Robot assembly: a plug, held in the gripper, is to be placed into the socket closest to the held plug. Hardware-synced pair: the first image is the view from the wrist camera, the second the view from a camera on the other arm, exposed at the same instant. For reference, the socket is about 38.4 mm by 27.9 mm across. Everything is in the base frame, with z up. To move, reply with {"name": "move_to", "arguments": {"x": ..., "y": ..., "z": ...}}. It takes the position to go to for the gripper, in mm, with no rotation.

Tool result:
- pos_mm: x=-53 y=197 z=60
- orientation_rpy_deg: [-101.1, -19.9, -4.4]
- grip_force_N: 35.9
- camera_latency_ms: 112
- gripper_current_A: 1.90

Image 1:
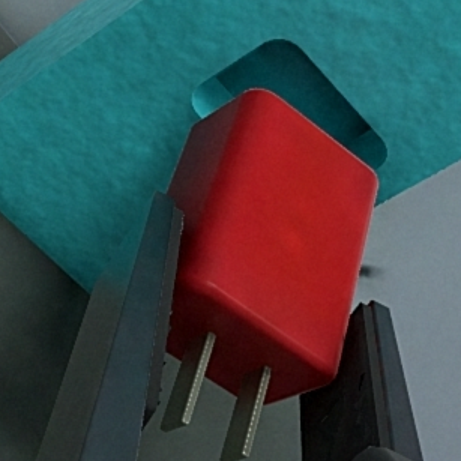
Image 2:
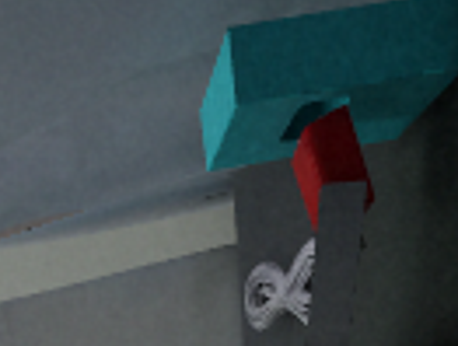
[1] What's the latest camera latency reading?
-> 112 ms
